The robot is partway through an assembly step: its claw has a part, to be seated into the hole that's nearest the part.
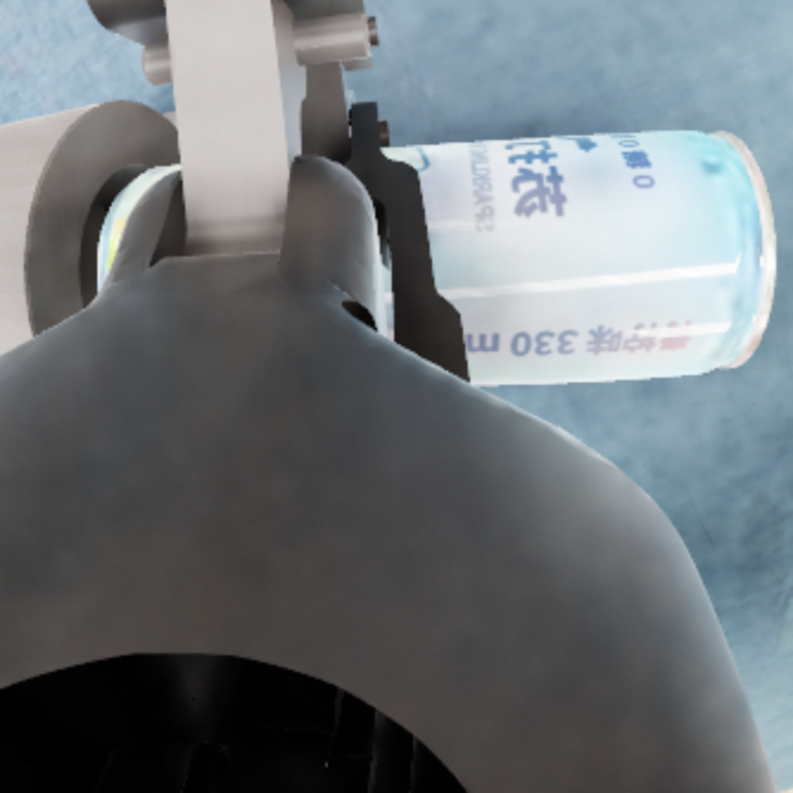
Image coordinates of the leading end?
[145, 271]

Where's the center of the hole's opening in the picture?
[148, 271]

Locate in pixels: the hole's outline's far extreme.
[200, 269]

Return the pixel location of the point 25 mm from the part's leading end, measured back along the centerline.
[232, 270]

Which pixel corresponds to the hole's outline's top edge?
[146, 165]

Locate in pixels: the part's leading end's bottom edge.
[146, 362]

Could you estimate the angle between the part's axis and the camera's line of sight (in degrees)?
60.9

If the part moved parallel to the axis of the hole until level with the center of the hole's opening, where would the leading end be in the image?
[137, 271]

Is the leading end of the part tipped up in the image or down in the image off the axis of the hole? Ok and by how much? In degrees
0.8° up

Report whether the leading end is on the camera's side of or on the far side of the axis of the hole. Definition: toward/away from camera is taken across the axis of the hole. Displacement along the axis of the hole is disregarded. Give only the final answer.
camera's side

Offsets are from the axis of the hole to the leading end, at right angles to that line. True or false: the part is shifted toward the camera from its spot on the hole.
True

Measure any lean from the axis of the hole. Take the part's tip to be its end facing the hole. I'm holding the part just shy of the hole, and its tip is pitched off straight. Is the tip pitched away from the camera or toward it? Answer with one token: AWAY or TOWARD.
TOWARD

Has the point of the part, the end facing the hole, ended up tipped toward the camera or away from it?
Toward the camera
